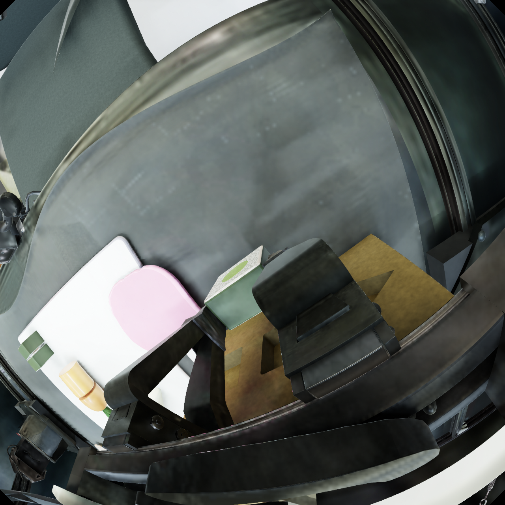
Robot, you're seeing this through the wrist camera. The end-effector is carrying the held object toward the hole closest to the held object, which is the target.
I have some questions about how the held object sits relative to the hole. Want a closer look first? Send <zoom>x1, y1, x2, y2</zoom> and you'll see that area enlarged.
<zoom>180, 240, 350, 410</zoom>
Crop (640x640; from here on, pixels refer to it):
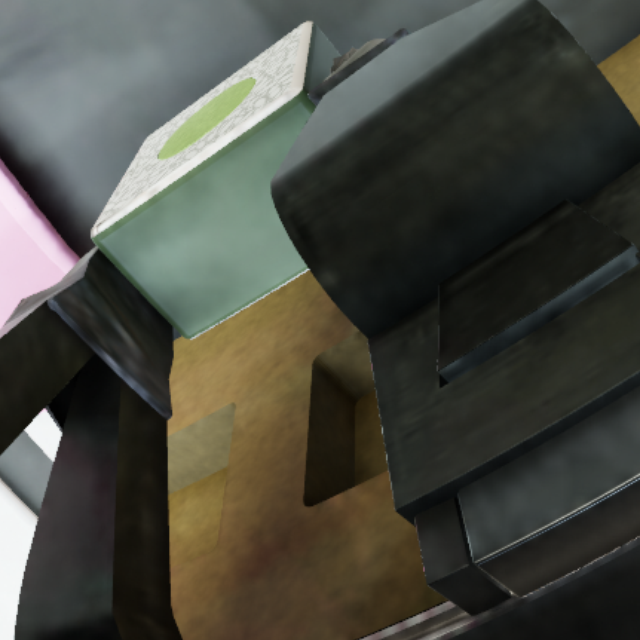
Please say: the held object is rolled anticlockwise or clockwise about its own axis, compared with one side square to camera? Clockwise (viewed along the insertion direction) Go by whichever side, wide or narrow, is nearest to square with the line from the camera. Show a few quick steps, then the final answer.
Across its leading end, its midline runs from [201, 276] to [393, 153]
Square to the camera, that would run from [201, 297] to [383, 138]
So it's rolled about 21° clockwise
Answer: Clockwise
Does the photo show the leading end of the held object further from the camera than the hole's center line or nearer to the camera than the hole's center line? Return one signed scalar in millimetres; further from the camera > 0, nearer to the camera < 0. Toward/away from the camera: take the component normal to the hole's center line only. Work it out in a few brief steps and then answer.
Leading end at [293, 218], hole at [402, 376]
Gap along the axis ≈ 30.3 mm
Pushed straight in, it lands at [404, 341]
Its miss has a component of 25.1 px further from the camera
Scale that way ≈ 3.26 px/mm
Offset = 25.1 / 3.26 = 7.7 mm
Answer: 7.7
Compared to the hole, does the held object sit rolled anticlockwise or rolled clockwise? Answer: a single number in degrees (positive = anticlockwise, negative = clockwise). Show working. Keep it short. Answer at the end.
Across its leading end, its midline runs from [201, 276] to [393, 153]
Matched to the hole, that would run from [201, 276] to [393, 153]
So it's rolled about 0°
Answer: 0
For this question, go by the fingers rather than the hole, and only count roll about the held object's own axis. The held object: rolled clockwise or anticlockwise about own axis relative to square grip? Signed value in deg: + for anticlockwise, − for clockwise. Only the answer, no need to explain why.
-1
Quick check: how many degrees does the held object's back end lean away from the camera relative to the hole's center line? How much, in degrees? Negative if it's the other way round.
-1
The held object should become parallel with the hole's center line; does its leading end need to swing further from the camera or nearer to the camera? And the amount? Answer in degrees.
Nearer, 1 degree
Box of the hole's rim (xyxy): [302, 252, 526, 511]
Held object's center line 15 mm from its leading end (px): [232, 148]
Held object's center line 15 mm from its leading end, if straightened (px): [231, 149]
